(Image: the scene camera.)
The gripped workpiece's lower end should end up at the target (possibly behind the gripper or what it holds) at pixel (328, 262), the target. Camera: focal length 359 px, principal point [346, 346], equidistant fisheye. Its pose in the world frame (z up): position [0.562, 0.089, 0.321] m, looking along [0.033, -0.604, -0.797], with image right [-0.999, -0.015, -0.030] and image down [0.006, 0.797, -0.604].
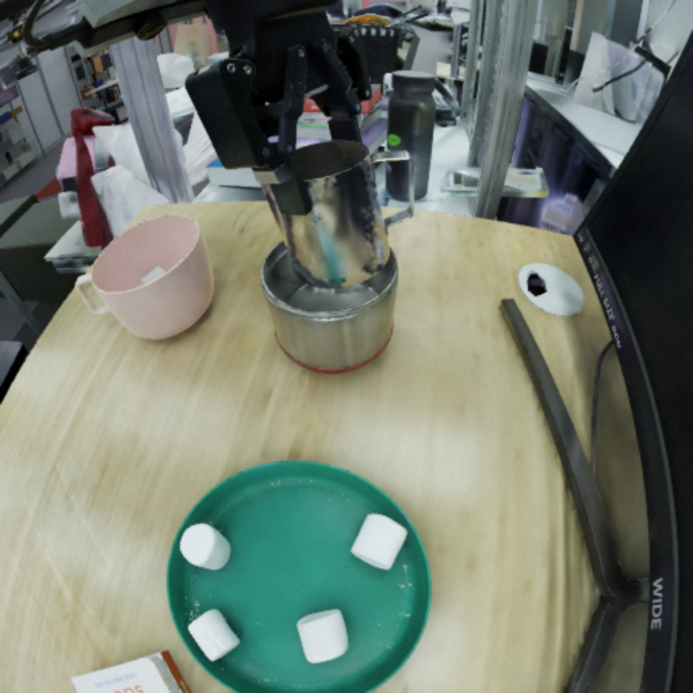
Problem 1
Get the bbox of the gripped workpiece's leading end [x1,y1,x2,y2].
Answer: [292, 228, 389, 289]
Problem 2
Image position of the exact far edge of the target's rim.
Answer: [326, 226]
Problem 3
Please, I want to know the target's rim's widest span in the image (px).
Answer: 133
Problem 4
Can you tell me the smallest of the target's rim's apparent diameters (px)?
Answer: 84
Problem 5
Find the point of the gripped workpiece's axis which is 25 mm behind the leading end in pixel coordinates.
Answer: [334, 230]
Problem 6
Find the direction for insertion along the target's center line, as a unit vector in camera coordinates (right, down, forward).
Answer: [0.03, 0.60, 0.80]
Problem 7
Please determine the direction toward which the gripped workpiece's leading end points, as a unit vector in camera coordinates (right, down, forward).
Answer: [0.17, 0.61, 0.78]
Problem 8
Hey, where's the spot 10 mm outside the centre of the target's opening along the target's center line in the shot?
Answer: [327, 253]
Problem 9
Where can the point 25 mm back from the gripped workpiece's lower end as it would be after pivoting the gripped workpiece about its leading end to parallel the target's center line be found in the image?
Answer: [339, 230]
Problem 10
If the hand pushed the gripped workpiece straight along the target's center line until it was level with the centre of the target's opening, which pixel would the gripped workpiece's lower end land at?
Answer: [340, 262]
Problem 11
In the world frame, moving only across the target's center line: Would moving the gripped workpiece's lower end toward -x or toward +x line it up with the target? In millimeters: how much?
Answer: 10.0 mm +x
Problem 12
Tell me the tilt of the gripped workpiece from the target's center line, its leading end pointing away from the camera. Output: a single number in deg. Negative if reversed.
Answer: -1
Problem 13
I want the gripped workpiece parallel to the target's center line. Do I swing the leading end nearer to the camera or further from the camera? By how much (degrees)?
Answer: 1° further
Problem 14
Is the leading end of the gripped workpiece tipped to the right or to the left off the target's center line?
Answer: Right
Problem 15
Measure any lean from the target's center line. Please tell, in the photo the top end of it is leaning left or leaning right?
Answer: left
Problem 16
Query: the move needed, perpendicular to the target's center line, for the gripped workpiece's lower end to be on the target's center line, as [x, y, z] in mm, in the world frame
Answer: [10.0, -0.3, 0.0]
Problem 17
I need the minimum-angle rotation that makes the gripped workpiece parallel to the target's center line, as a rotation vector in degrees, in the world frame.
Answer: [-1, -8, 0]
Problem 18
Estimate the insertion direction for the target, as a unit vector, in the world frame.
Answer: [0.00, 0.00, -1.00]
